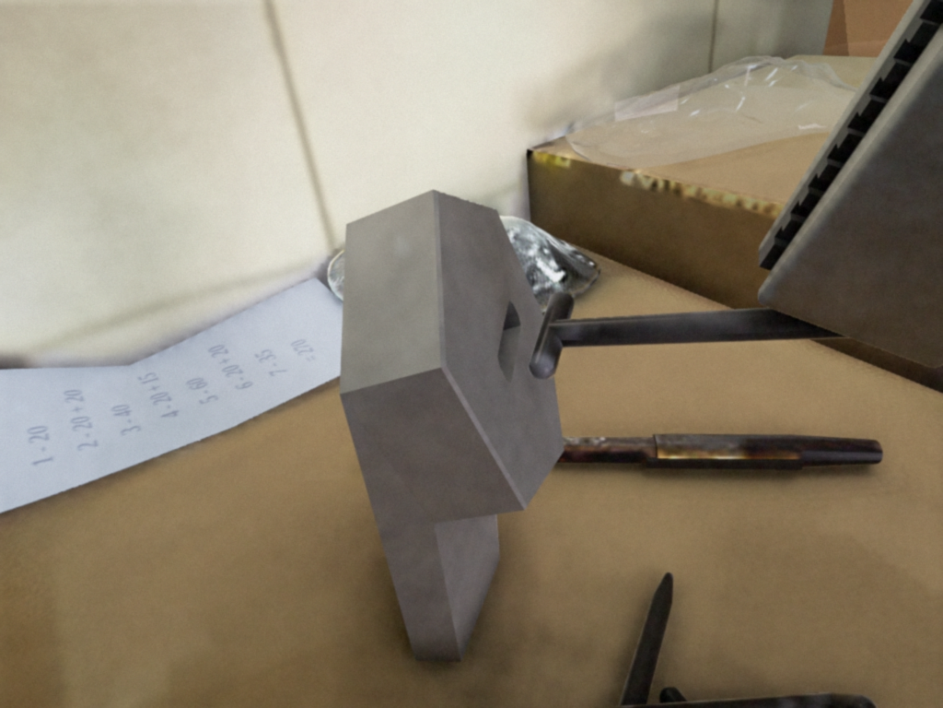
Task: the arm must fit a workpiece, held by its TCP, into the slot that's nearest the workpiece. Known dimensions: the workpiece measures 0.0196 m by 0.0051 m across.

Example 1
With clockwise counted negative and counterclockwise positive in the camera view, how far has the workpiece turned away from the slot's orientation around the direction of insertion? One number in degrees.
+9°
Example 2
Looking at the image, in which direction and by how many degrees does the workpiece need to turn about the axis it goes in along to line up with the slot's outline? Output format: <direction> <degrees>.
clockwise 9
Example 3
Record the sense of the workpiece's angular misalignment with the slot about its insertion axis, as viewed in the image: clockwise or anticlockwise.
anticlockwise
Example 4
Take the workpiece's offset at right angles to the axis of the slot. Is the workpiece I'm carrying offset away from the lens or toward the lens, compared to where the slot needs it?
It's offset toward the lens.
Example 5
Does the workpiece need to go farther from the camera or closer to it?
Farther from the camera, by 3.4 mm.
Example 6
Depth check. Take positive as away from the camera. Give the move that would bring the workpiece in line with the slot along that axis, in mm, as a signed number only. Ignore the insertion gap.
+3.4
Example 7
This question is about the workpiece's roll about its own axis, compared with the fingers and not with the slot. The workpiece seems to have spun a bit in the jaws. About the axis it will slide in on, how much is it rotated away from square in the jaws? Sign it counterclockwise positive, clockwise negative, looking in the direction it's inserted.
10°
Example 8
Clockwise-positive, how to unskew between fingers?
+10°
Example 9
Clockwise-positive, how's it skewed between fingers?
-10°
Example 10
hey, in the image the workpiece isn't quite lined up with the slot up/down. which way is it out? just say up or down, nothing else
down
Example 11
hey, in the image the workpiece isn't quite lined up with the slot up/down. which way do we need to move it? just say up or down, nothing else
up
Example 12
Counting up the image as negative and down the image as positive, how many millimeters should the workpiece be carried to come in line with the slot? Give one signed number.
-0.6 mm
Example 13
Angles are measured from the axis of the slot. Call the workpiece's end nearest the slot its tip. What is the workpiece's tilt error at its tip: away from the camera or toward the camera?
The tip is off by 7° away from the camera.
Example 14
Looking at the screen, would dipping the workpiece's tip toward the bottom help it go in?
Yes
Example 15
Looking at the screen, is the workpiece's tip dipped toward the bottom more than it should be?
No
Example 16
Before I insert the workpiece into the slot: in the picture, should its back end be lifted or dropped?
Lifted
